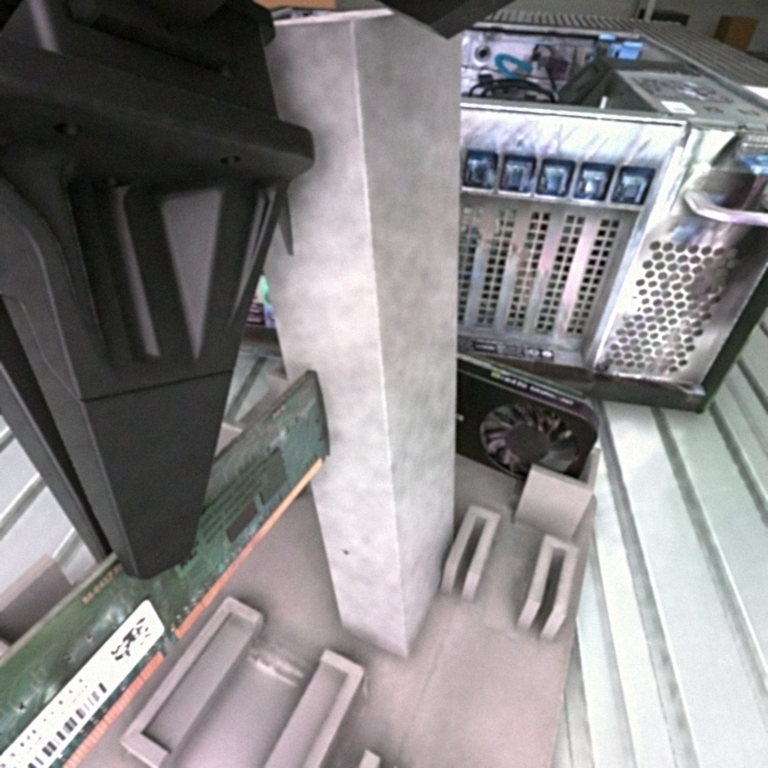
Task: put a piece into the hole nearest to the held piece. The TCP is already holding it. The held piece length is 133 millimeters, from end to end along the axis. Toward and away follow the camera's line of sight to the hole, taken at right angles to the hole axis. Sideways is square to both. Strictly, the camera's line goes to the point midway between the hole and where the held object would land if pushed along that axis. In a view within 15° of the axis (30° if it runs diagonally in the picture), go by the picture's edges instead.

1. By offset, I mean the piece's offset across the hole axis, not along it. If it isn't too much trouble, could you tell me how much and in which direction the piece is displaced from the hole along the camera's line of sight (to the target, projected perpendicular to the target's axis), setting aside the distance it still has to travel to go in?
2 mm toward the camera
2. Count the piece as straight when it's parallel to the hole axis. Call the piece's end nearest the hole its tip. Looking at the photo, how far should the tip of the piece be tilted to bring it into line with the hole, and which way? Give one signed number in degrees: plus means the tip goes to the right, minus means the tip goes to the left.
-1.8°
